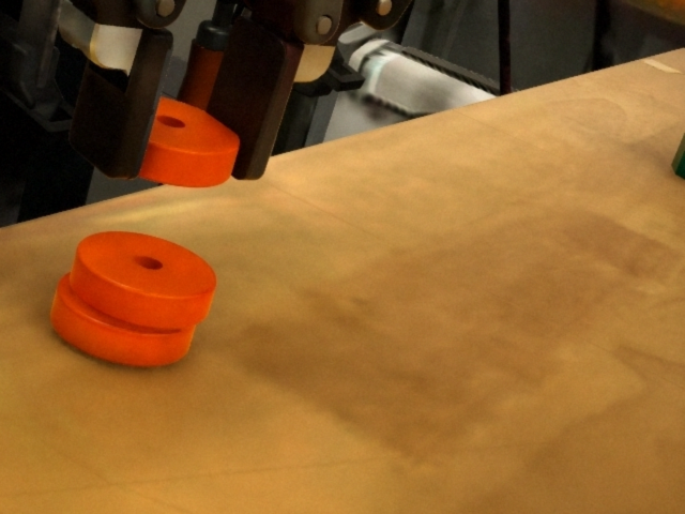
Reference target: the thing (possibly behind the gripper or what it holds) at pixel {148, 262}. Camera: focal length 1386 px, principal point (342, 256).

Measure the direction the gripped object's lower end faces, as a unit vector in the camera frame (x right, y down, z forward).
[-0.30, 0.88, 0.37]
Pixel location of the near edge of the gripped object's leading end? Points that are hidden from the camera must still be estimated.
(151, 183)
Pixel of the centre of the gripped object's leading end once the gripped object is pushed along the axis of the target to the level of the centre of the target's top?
(132, 255)
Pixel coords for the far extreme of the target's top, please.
(155, 235)
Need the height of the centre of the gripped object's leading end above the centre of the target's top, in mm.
27.6
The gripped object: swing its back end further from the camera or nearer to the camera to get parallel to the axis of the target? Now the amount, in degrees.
1 degree further
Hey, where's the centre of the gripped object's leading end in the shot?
(159, 158)
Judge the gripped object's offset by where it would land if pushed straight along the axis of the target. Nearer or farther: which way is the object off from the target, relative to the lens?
Farther
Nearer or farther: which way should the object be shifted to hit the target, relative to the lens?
Nearer
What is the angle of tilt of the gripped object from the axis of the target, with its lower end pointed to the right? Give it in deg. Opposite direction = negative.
0
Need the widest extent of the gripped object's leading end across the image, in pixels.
148
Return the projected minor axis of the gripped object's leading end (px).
50
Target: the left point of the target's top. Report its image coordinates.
(77, 243)
